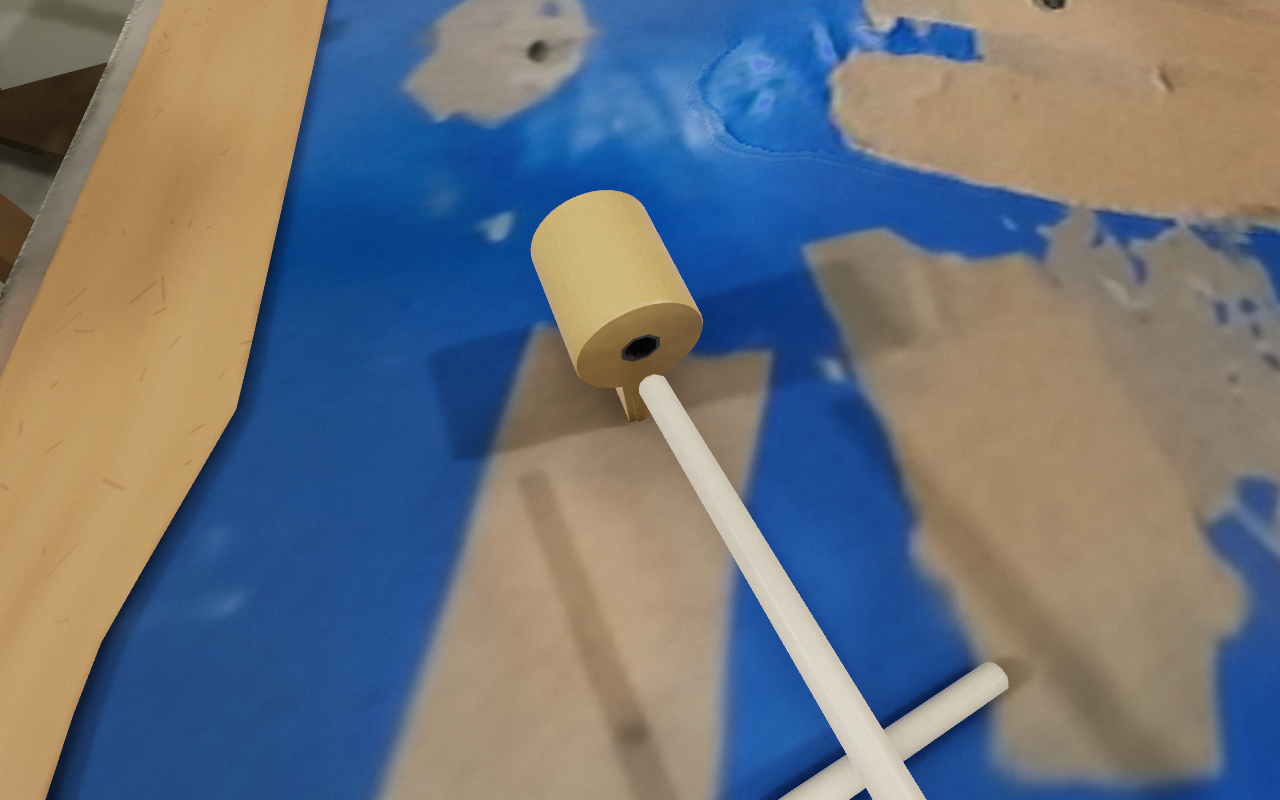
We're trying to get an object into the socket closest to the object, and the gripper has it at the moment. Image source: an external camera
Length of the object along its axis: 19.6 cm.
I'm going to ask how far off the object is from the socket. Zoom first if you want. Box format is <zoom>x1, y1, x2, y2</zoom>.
<zoom>520, 270, 770, 520</zoom>
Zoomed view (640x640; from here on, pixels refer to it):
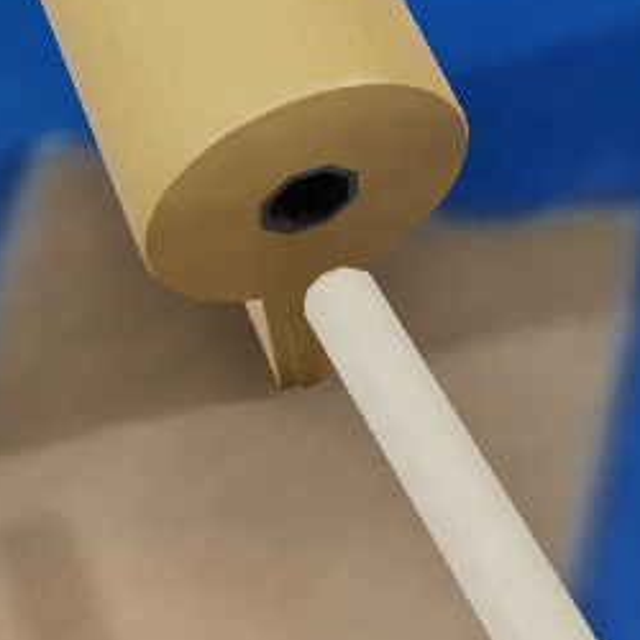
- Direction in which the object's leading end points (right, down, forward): [-0.44, -0.77, 0.47]
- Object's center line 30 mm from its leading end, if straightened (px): (472, 594)
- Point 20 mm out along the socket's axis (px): (394, 386)
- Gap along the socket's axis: 10 mm
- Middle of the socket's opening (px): (309, 200)
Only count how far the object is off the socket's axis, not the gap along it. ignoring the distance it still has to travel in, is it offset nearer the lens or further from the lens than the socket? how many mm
nearer the lens, 2 mm
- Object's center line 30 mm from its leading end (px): (505, 575)
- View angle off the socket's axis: 59°
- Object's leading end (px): (331, 284)
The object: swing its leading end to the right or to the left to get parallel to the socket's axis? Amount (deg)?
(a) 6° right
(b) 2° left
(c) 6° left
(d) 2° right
a
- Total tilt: 6°
